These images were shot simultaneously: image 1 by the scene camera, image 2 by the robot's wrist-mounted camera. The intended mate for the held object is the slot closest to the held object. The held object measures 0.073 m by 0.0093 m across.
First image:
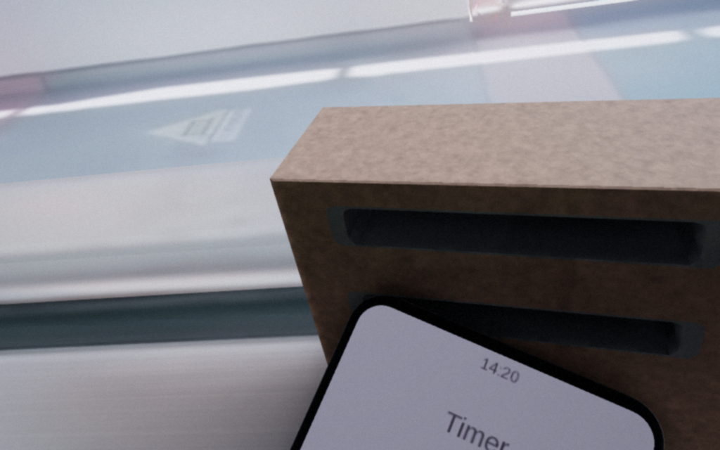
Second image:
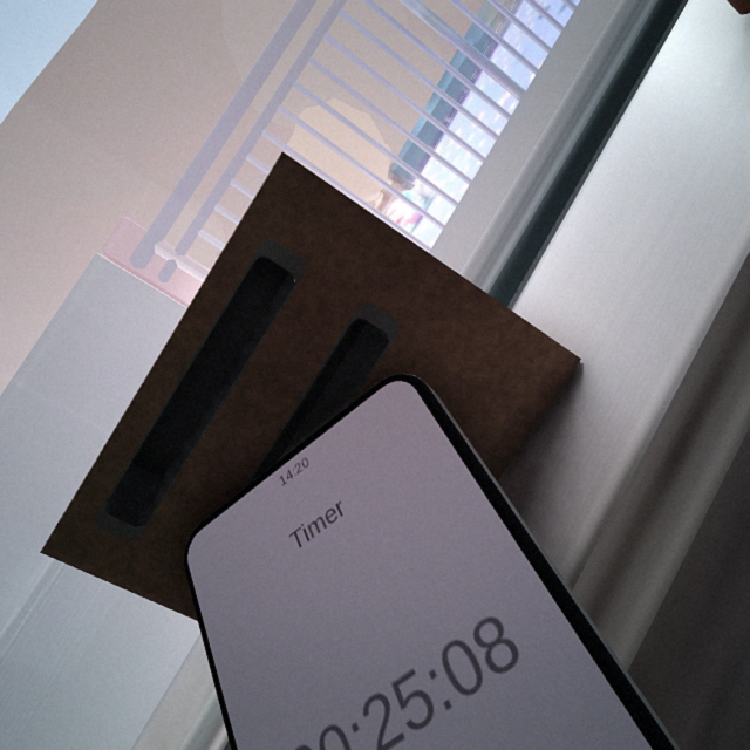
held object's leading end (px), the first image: (507, 345)
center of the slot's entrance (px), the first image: (508, 322)
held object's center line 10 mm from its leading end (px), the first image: (492, 386)
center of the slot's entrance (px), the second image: (295, 449)
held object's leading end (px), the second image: (296, 457)
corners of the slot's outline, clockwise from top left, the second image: (356, 314), (392, 337), (238, 575), (201, 557)
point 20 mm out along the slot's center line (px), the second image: (300, 480)
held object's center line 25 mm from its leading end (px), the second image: (335, 544)
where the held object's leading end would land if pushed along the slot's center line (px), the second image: (295, 446)
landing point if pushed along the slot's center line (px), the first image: (511, 321)
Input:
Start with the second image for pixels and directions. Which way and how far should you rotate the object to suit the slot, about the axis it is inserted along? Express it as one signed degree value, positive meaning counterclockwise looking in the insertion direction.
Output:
+14°
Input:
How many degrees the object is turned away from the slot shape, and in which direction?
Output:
14° clockwise
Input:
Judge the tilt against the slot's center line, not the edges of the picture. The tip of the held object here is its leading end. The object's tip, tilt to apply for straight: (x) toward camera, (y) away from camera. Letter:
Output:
y
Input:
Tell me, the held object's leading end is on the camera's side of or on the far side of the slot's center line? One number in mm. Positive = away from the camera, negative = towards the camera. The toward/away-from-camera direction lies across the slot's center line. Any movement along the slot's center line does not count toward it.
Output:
-0.8
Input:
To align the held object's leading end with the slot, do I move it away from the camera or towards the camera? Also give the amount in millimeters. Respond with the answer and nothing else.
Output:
0.8 mm away
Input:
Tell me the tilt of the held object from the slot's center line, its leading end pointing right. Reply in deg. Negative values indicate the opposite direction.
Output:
-12
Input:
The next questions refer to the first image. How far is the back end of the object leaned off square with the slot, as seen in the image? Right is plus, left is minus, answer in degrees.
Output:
-13°
